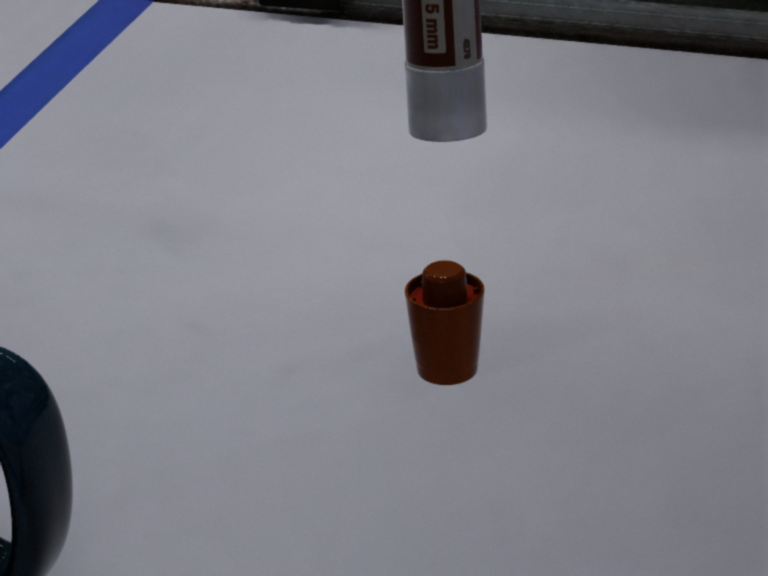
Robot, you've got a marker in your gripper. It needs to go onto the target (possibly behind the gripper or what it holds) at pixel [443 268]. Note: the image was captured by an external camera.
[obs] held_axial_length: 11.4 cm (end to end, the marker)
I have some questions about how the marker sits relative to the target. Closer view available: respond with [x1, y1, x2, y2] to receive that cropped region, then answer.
[210, 0, 580, 370]
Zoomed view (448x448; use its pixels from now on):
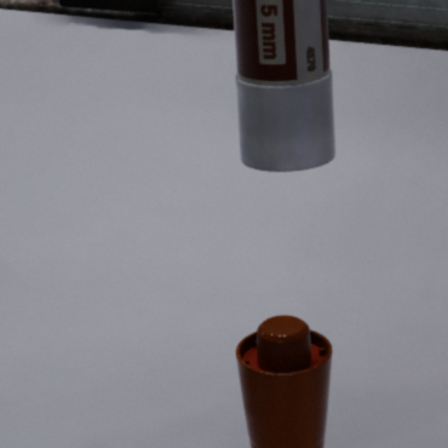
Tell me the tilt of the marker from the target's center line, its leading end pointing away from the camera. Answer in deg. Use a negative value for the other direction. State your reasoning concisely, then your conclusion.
Leading end at [288, 157]
20 mm back along its center line: [282, 55]
If it were straight, that would be at [284, 60]
The difference has a component of 6.9 px farther from the camera
At about 2.24 px/mm, that's 6.9 / 2.24 = 3.1 mm
Its tail end leans asin(3.1 / 20) = 9° that way, so its leading end points closer to the camera
So: -9
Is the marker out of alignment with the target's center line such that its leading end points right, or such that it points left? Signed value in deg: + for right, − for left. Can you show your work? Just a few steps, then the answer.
Leading end at [288, 157]
20 mm back along its center line: [282, 55]
If it were straight, that would be at [284, 60]
The difference has a component of 2.1 px left
At about 5.4 px/mm, that's 2.1 / 5.4 = 0.4 mm
Its tail end leans asin(0.4 / 20) = 1° that way, so its leading end points right
So: 1
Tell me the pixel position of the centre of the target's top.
[283, 325]
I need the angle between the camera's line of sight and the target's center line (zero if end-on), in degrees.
60 degrees
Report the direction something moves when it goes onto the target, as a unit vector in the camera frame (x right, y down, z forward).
[0.04, 0.86, 0.50]
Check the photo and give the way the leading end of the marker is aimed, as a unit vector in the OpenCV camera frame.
[0.06, 0.93, 0.36]
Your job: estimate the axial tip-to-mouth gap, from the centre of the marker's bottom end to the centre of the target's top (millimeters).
36.1 mm
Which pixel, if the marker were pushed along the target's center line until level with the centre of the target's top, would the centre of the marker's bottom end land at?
[293, 324]
